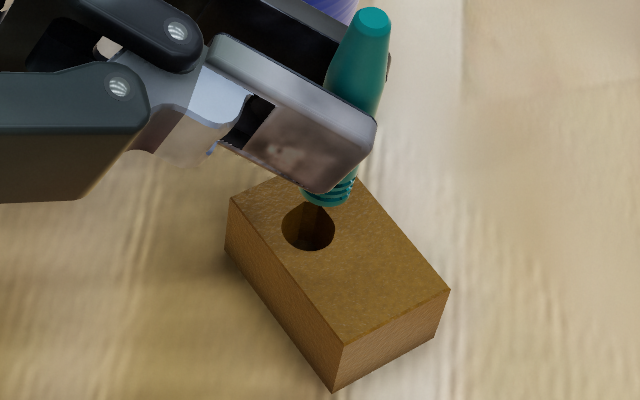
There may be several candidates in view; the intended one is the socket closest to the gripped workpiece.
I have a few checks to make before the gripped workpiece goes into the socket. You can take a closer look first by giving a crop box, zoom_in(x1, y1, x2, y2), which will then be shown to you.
zoom_in(90, 0, 480, 390)
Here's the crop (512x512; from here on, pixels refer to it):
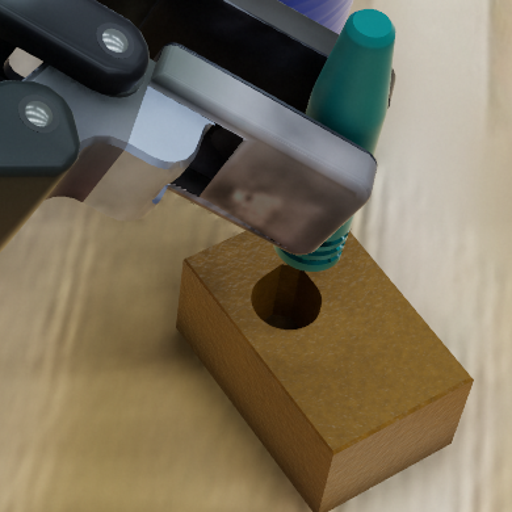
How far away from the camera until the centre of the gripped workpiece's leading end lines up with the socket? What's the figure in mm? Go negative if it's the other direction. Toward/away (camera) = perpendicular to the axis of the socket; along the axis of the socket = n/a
7
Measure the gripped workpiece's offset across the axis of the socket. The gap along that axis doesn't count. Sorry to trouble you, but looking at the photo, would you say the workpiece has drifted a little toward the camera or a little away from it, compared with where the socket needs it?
toward
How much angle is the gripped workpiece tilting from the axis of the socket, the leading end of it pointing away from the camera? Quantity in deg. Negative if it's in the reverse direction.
0
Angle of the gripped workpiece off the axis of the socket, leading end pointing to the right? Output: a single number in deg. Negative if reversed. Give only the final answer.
-3
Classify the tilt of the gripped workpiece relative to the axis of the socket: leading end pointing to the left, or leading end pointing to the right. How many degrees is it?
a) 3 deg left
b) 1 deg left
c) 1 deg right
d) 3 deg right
a
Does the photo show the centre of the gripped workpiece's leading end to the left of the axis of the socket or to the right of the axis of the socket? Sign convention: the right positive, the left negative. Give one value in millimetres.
2
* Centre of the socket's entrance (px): [287, 296]
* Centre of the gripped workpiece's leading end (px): [308, 240]
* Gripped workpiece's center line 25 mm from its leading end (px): [337, 143]
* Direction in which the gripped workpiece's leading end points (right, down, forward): [-0.18, 0.59, 0.79]
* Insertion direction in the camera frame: [-0.12, 0.60, 0.79]
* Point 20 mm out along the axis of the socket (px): [300, 227]
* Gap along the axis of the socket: 26 mm
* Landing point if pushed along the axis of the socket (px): [290, 330]
